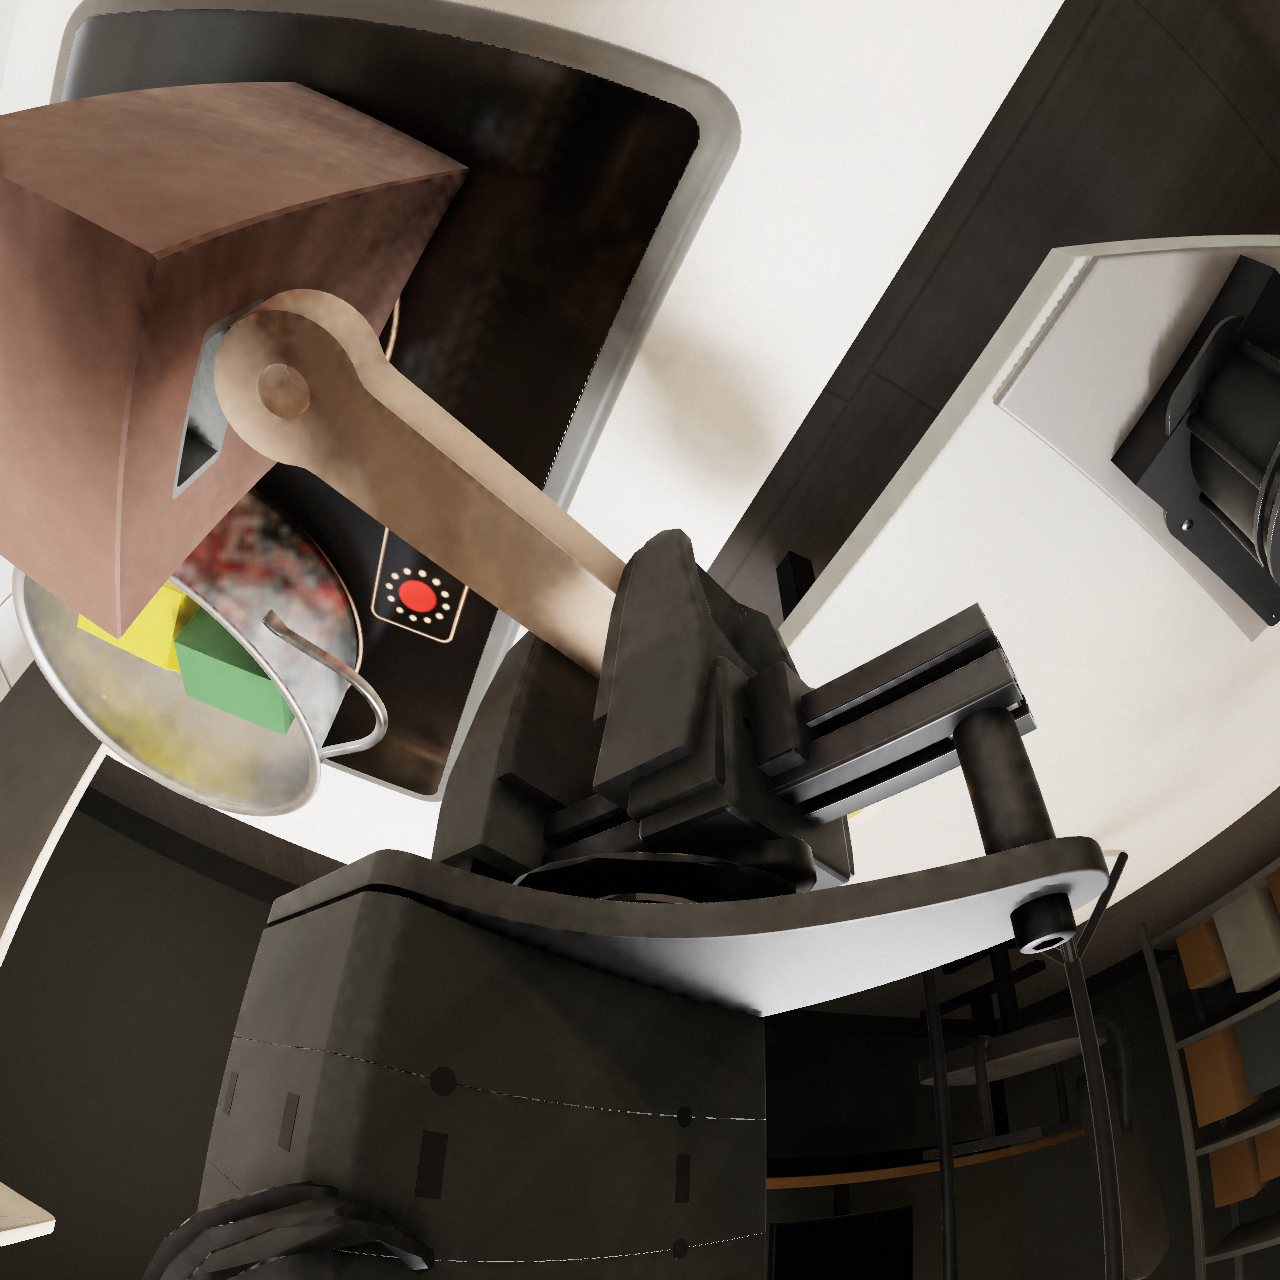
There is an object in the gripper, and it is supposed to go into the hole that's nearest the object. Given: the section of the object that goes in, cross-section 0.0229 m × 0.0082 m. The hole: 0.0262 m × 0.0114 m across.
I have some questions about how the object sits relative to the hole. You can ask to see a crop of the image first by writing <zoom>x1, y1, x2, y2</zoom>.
<zoom>100, 20, 820, 740</zoom>
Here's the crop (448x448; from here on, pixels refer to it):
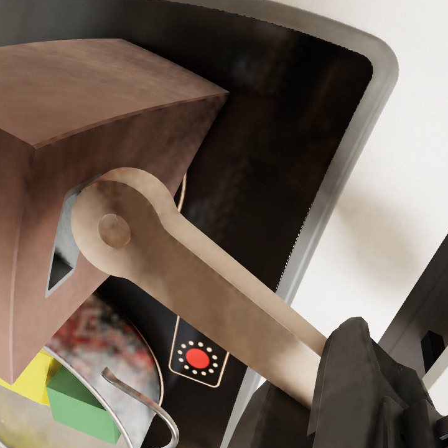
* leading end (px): [84, 192]
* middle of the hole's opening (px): [69, 237]
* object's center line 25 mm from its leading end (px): [171, 261]
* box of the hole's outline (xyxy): [47, 180, 98, 292]
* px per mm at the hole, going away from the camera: 1.6
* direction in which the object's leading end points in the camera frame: [-0.68, -0.53, -0.51]
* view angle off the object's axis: 75.0 deg
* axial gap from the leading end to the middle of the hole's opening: 0.5 mm
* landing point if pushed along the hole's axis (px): [82, 191]
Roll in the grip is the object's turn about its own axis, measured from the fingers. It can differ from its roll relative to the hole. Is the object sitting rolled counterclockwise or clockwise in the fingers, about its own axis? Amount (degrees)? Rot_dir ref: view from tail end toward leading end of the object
counterclockwise, 2.7 deg
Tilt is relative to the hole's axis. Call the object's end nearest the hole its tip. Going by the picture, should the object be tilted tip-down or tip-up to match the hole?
tip-down
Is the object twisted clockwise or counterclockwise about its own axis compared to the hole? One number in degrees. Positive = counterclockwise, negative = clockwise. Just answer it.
1.4
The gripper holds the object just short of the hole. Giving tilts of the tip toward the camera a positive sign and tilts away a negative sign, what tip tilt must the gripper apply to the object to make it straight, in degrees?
-10.2°
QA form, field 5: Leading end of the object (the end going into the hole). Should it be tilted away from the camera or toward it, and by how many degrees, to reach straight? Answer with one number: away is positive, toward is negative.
10.2°
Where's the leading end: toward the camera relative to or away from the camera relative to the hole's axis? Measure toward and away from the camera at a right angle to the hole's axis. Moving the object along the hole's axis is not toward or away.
toward
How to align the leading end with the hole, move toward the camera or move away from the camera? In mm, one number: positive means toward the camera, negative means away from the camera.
-7.5
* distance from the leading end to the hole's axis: 12.4 mm
